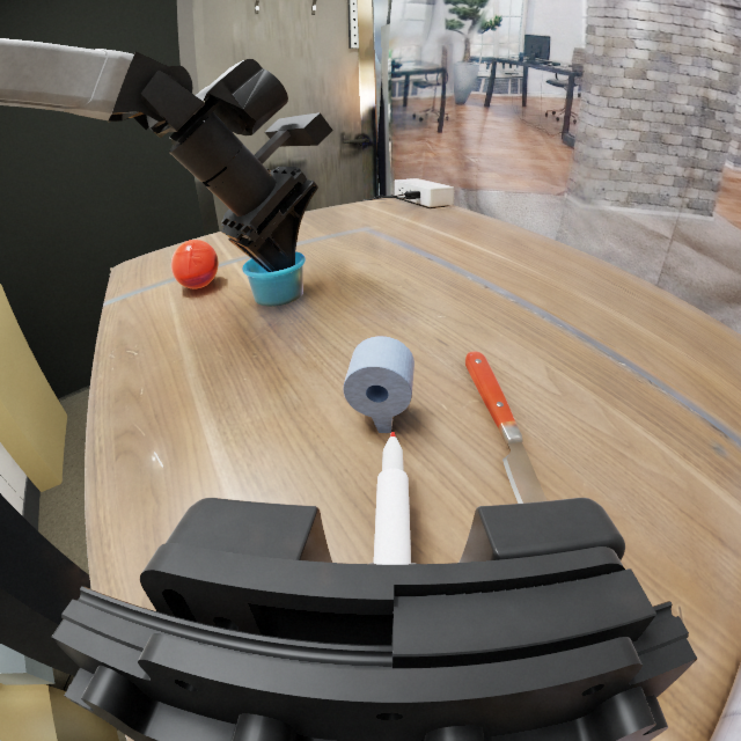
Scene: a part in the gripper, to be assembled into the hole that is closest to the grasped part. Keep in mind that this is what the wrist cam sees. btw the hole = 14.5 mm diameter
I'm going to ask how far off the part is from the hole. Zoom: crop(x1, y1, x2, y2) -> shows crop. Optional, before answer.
crop(330, 360, 460, 490)
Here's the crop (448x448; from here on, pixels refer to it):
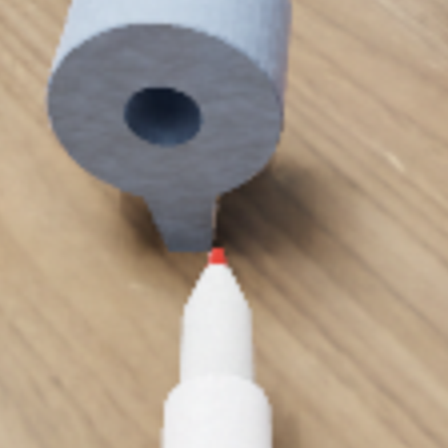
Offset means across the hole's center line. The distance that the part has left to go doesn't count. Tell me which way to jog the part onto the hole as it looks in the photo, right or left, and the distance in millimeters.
Left, 13.3 millimeters
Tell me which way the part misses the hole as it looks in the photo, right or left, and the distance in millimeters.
Right, 13.3 millimeters
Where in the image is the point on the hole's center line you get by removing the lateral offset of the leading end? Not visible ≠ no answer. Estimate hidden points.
[144, 212]
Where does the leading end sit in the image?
[217, 249]
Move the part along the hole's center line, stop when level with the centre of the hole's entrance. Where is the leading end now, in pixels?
[229, 153]
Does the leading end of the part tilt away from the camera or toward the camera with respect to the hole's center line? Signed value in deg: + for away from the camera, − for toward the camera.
8.4
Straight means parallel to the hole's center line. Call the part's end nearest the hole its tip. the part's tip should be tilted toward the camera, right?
yes
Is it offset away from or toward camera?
Away
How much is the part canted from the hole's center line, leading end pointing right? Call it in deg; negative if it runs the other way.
-4.6
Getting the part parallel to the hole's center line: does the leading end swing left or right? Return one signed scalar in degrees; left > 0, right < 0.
-4.6
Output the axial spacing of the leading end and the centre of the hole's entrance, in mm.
24.7 mm
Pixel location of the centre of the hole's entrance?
[163, 117]
